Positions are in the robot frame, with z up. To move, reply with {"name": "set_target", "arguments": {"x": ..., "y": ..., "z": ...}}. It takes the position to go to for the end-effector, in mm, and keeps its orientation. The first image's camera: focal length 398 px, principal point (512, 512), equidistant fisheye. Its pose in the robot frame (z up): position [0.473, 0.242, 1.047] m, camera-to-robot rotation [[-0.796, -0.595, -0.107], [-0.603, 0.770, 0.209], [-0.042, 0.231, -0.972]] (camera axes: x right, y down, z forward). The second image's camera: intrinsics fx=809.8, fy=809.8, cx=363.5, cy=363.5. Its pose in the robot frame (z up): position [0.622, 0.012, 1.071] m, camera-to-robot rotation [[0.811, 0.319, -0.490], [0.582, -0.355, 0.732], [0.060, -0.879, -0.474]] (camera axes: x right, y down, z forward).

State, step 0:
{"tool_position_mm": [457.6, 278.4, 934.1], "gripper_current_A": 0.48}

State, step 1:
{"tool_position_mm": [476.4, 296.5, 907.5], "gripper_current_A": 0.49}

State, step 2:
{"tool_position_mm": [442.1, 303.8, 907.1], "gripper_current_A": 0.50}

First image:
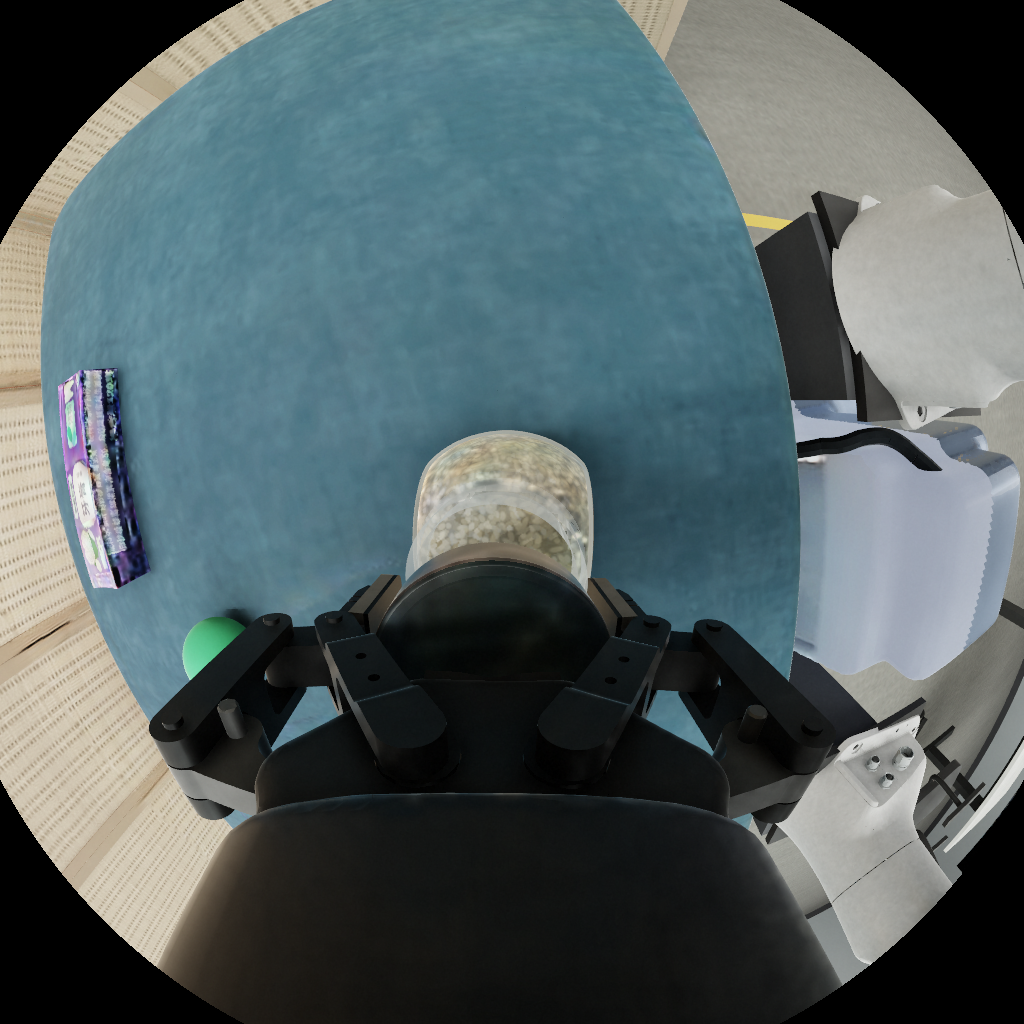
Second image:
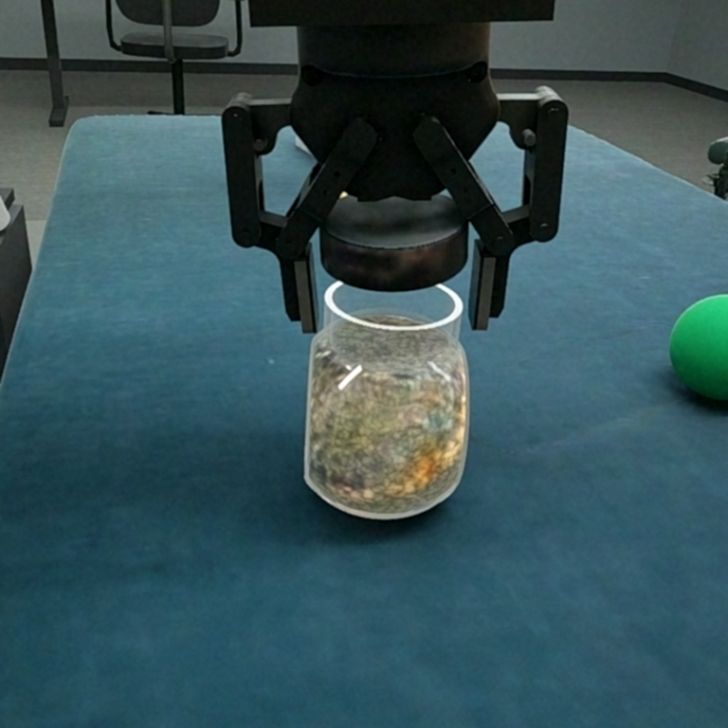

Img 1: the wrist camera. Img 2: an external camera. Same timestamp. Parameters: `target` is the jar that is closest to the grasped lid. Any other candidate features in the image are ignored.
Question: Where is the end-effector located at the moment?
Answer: [442.1, 303.8, 907.1]

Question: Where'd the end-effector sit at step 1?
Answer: [476.4, 296.5, 907.5]

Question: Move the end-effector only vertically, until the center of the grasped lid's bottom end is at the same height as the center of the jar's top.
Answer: {"name": "set_target", "arguments": {"x": 442.1, "y": 303.8, "z": 892.2}}
